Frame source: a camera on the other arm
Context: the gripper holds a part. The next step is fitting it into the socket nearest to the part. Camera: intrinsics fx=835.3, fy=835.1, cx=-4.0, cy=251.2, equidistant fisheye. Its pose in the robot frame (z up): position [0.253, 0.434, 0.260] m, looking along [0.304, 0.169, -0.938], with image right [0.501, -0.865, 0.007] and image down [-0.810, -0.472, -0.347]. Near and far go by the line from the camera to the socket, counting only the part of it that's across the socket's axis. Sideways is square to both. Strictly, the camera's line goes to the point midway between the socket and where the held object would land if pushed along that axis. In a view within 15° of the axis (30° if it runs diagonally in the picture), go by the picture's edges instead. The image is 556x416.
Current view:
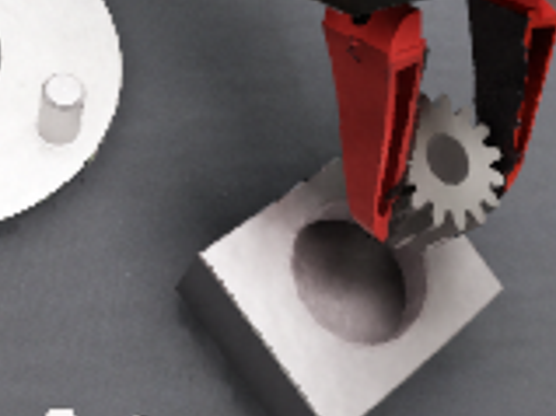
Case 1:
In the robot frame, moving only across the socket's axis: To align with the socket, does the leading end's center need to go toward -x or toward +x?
-x
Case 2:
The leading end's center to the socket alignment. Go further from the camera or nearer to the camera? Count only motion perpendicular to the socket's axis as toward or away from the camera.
Nearer
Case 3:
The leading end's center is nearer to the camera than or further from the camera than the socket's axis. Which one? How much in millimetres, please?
26.6 mm further
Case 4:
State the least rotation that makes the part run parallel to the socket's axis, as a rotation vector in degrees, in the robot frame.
[-6, 3, 0]
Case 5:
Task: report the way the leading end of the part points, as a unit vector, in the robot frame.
[0.06, 0.11, -0.99]
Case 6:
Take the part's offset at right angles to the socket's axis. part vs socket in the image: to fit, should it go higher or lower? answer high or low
low
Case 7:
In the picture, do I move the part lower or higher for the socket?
Move it lower in the picture.
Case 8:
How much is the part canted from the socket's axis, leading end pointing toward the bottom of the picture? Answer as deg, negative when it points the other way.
-7.0
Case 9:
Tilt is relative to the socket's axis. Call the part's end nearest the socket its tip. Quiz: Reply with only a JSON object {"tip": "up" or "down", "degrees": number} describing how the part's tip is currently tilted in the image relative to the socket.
{"tip": "up", "degrees": 7.0}
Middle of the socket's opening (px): (361, 271)
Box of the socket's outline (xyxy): [291, 201, 427, 345]
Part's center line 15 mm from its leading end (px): (429, 171)
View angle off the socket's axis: 31.3 degrees
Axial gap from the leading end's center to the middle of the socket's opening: 10.2 mm
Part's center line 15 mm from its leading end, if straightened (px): (426, 165)
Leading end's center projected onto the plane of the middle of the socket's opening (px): (391, 199)
